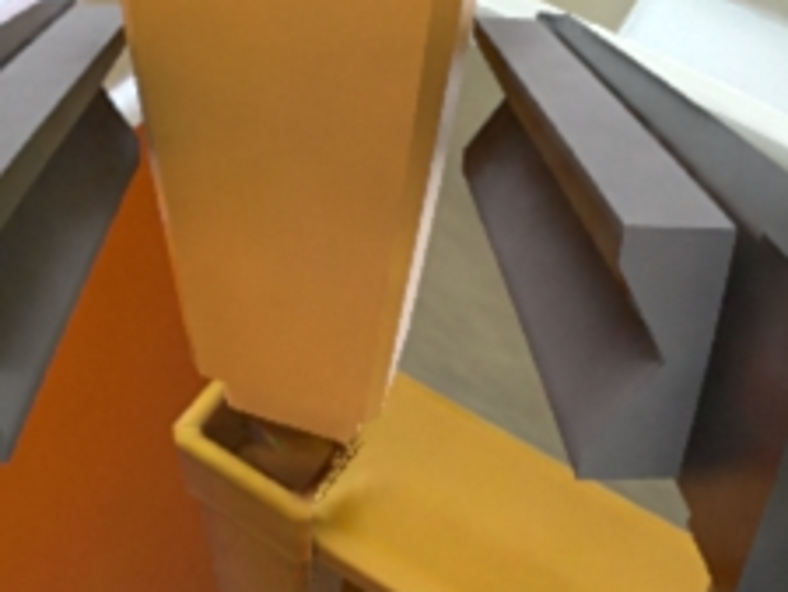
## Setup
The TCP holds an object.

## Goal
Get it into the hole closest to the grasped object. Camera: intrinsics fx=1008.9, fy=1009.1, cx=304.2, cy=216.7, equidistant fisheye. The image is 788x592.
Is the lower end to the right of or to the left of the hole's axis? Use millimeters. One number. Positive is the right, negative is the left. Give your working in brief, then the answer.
Lower end at (300, 387), hole at (268, 435)
Gap along the axis ≈ 28.3 mm
Pushed straight in, it lands at (300, 452)
Its miss has a component of 31.6 px to the right
Scale that way ≈ 4.66 px/mm
Offset = 31.6 / 4.66 = 6.8 mm
Answer: 6.8
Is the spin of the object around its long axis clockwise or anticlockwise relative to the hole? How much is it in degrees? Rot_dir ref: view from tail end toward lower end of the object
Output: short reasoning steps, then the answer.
Across its lower end, its midline runs from (236, 367) to (366, 407)
Matched to the hole, that would run from (245, 352) to (357, 424)
So it's rolled about 17° anticlockwise
Answer: anticlockwise, 17 degrees
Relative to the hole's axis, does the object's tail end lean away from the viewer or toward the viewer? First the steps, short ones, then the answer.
If it were straight, the object would be seen about 30° from end-on
It's seen about 23° from end-on
Its tail end leans 30 - 23 = 7° toward the viewer, so its lower end points away from the viewer
Answer: toward
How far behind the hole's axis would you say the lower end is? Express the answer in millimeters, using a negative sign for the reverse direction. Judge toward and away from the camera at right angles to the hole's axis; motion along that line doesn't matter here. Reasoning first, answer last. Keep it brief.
Lower end at (300, 387), hole at (268, 435)
Gap along the axis ≈ 28.3 mm
Pushed straight in, it lands at (300, 452)
Its miss has a component of 18.2 px toward the viewer
Scale that way ≈ 4.13 px/mm
Offset = 18.2 / 4.13 = 4.4 mm
Answer: -4.4
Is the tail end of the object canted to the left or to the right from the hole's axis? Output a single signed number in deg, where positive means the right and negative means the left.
0
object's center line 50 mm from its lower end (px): (302, 256)
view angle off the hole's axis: 27 degrees
